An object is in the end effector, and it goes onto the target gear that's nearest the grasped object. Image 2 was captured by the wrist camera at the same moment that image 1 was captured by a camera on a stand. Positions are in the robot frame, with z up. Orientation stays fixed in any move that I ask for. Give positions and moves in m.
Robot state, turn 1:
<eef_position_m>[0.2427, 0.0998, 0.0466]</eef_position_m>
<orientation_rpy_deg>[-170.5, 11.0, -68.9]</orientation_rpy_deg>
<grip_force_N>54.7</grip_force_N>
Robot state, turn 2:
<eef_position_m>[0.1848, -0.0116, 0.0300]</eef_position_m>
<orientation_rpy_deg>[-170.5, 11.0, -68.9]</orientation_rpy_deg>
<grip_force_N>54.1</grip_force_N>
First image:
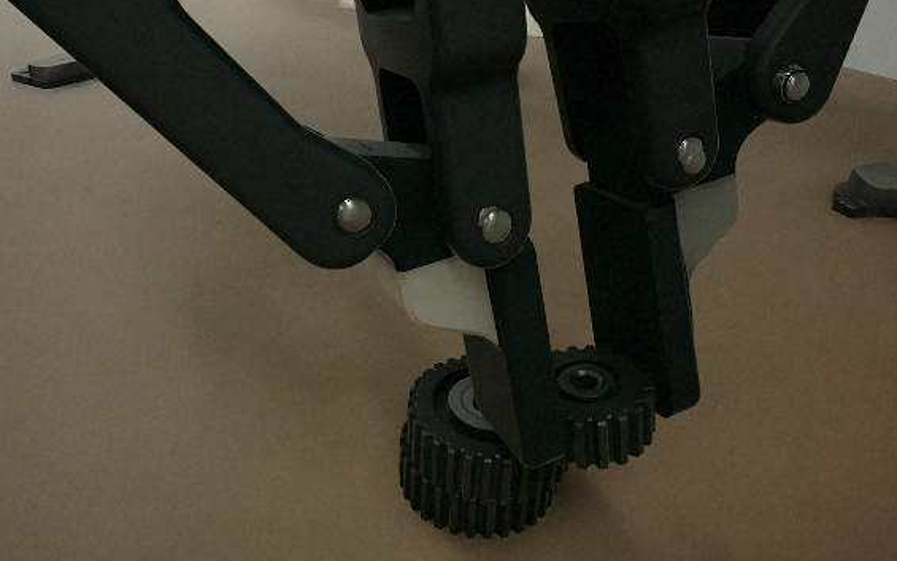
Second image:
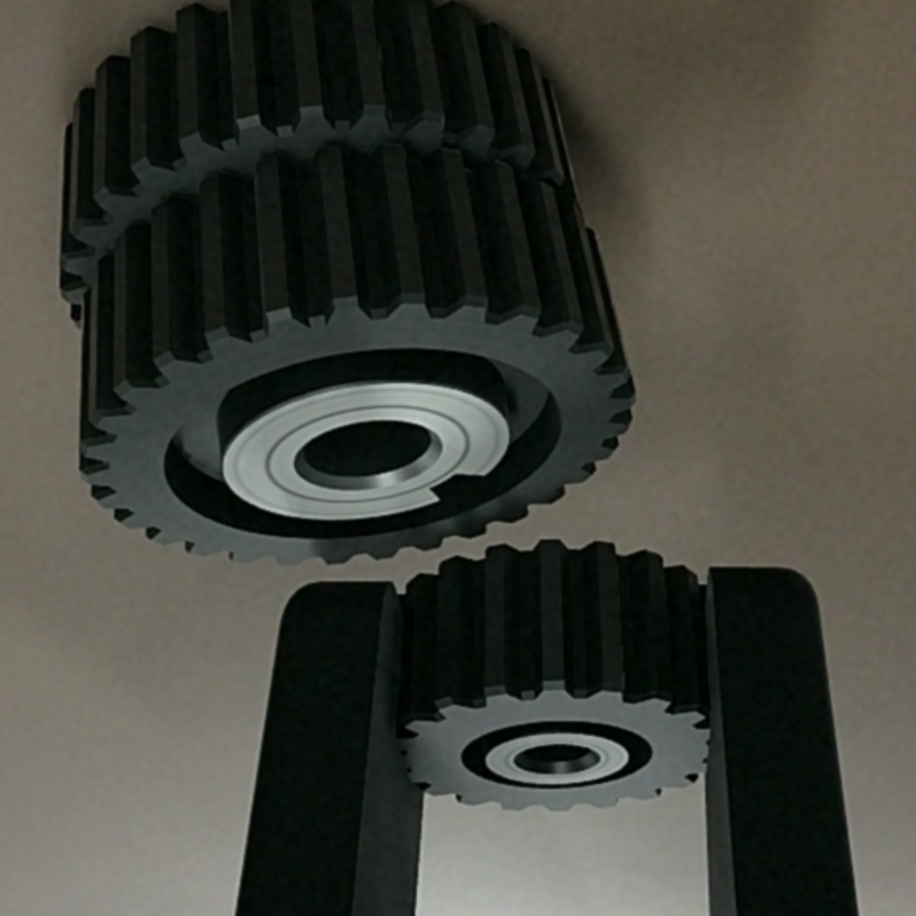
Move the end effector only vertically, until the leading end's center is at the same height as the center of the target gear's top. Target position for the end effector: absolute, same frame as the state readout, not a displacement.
[0.1848, -0.0116, 0.0247]
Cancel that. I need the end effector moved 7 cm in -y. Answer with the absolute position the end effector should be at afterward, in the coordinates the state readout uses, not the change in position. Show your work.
Now at [0.1848, -0.0116, 0.0300]
Move by [0.0000, -0.0700, 0.0000]
x: 0.1848 + 0.0000 = 0.1848
y: -0.0116 - 0.0700 = -0.0816
z: 0.0300 + 0.0000 = 0.0300
=> [0.1848, -0.0816, 0.0300]
